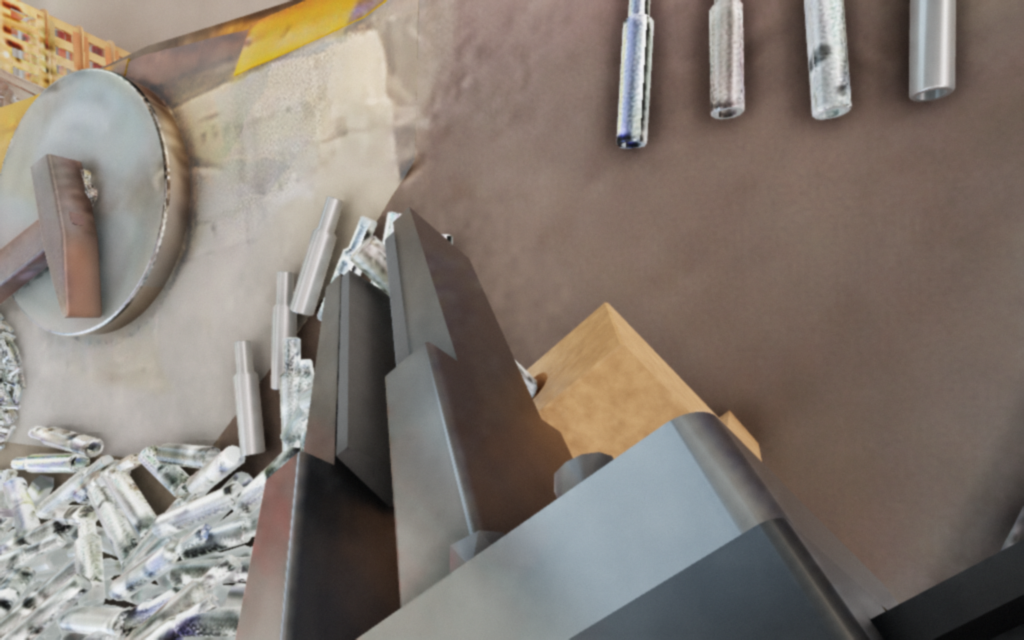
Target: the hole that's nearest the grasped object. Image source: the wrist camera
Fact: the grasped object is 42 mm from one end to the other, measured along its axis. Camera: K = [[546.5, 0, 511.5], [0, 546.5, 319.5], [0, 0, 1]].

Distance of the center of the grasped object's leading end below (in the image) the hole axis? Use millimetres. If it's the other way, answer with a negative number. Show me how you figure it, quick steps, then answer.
Leading end at (521, 397), hole at (530, 390)
Gap along the axis ≈ 1.2 mm
Pushed straight in, it lands at (525, 401)
Its miss has a component of 10.9 px toward the bottom of the picture
Scale that way ≈ 4.99 px/mm
Offset = 10.9 / 4.99 = 2.2 mm
Final answer: 2.2

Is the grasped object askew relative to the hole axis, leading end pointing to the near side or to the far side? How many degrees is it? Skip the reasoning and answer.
far side, 6 deg

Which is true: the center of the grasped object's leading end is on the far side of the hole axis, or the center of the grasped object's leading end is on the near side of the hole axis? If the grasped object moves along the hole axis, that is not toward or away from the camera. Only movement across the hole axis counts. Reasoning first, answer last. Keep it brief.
Leading end at (521, 397), hole at (530, 390)
Gap along the axis ≈ 1.2 mm
Pushed straight in, it lands at (525, 401)
Its miss has a component of 4.3 px to the near side
Scale that way ≈ 1.63 px/mm
Offset = 4.3 / 1.63 = 2.6 mm
Final answer: near side

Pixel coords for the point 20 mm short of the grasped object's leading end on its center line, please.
(450, 330)

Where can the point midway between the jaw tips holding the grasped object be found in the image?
(399, 275)

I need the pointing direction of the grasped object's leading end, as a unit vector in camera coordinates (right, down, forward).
[0.67, 0.67, 0.31]

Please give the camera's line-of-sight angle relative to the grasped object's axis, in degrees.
66 deg

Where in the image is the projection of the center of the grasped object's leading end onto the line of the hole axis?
(526, 386)

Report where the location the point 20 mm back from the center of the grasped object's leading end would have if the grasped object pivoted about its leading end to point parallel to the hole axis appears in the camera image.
(448, 329)
